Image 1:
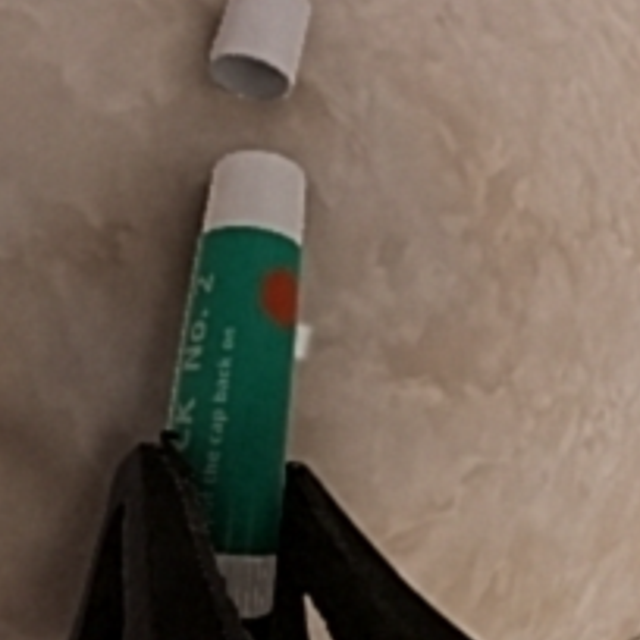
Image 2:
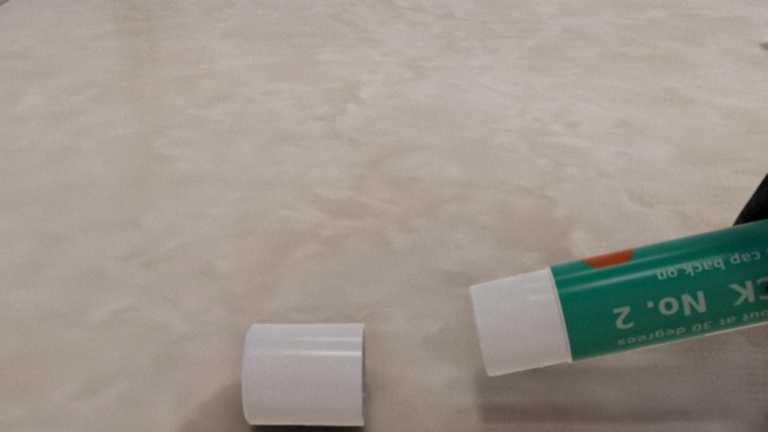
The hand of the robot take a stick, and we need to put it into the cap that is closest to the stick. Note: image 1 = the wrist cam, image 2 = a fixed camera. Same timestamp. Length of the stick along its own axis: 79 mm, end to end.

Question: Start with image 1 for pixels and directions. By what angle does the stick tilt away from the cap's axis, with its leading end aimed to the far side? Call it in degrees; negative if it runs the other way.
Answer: +13
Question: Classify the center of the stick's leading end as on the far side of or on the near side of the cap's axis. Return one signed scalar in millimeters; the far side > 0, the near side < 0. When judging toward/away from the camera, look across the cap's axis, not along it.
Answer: -3.6
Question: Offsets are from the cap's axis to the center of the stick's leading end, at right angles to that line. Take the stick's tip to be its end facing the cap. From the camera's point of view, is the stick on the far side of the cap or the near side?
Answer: The near side
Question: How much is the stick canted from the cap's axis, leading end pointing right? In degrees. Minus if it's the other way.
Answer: -6
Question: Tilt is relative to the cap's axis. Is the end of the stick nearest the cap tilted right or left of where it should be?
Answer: left
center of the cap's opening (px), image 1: (248, 78)
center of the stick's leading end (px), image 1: (259, 175)
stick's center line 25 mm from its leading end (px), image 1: (245, 295)
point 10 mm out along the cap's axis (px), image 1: (237, 118)
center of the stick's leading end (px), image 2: (478, 331)
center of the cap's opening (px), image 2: (363, 374)
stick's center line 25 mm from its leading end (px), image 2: (606, 304)
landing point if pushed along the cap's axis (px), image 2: (364, 331)
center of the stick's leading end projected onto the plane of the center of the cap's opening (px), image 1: (284, 79)
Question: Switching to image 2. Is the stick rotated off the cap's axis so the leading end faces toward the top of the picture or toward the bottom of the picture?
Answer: down
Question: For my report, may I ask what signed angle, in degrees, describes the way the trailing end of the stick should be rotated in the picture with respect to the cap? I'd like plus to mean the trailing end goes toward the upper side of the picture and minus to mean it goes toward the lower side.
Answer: -12°
